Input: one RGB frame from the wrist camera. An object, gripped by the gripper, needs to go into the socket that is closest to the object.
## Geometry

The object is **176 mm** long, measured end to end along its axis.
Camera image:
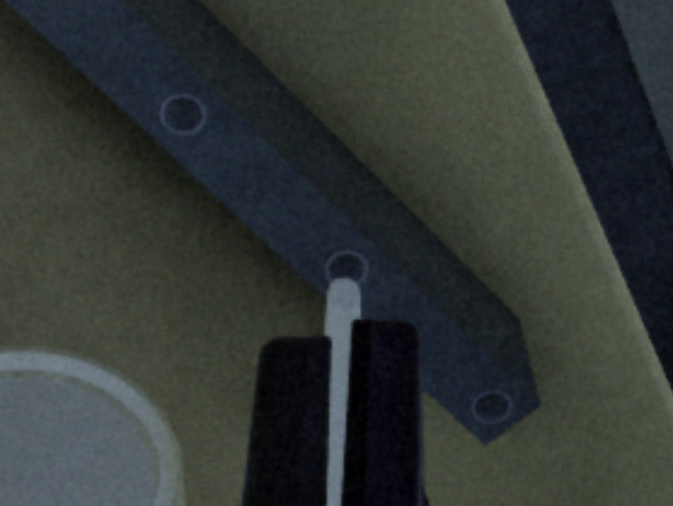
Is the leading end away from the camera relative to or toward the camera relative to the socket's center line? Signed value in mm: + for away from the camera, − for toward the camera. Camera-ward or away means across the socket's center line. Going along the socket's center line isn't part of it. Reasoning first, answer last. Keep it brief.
Leading end at (344, 293), socket at (346, 269)
Gap along the axis ≈ 2.3 mm
Pushed straight in, it lands at (343, 286)
Its miss has a component of 16.9 px away from the camera
Scale that way ≈ 4.6 px/mm
Offset = 16.9 / 4.6 = 3.7 mm
So: +3.7
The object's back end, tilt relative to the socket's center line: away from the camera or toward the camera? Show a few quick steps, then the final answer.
If it were straight, the object would be seen about 33° from end-on
It's seen about 10° from end-on
Its back end leans 33 - 10 = 23° toward the camera, so its leading end points away from the camera
So: Toward
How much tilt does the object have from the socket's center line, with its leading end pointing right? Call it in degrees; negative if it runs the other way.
+1
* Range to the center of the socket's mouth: 28.8 cm
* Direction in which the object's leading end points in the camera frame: [-0.05, -0.04, 1.00]
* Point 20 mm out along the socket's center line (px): (351, 332)
